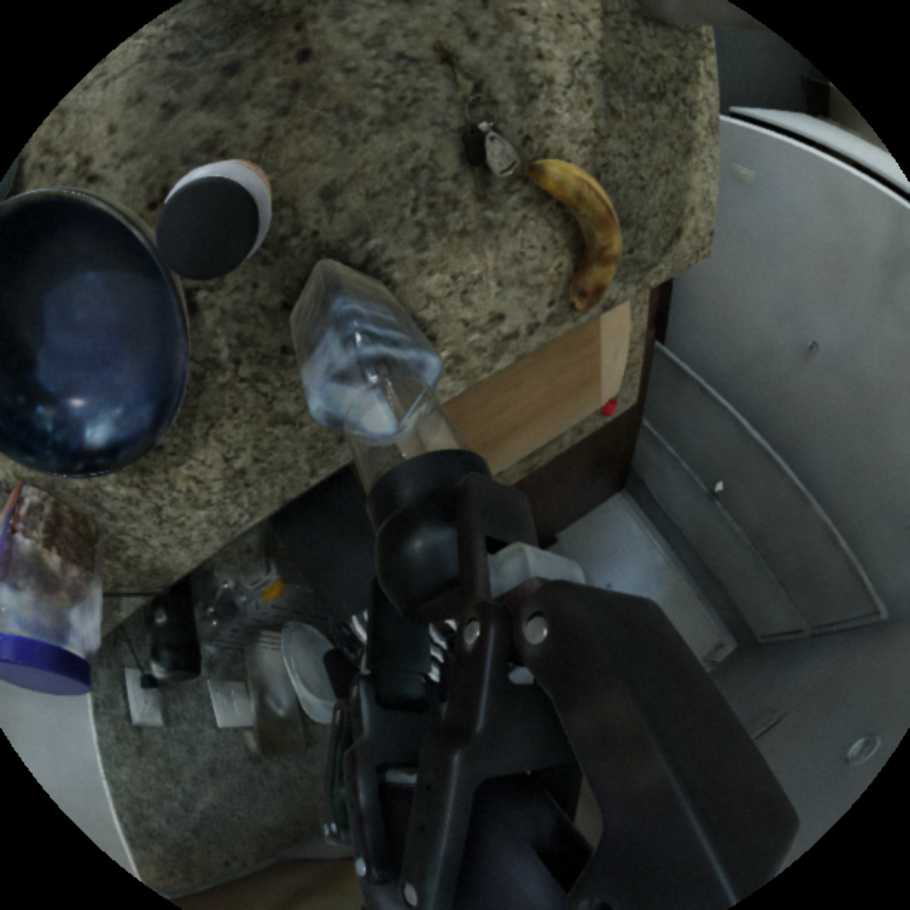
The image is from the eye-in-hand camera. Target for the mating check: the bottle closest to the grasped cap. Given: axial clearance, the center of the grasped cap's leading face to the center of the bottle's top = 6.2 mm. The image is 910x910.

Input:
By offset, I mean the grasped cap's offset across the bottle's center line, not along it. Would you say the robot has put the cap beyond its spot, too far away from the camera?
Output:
No
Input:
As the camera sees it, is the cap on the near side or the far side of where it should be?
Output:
the near side
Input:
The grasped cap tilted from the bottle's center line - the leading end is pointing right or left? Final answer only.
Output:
right
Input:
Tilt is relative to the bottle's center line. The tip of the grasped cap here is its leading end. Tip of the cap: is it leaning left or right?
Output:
Right.
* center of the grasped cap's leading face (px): (429, 493)
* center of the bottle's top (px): (425, 483)
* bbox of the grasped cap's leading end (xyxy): [366, 448, 489, 528]
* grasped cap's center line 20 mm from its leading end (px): (448, 539)
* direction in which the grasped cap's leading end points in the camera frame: [-0.34, -0.73, 0.59]
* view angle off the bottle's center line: 56.9°
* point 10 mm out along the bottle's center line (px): (435, 504)
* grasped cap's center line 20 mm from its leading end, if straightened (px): (453, 537)
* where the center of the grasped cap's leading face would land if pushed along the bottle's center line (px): (423, 480)
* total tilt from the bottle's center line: 5.3°
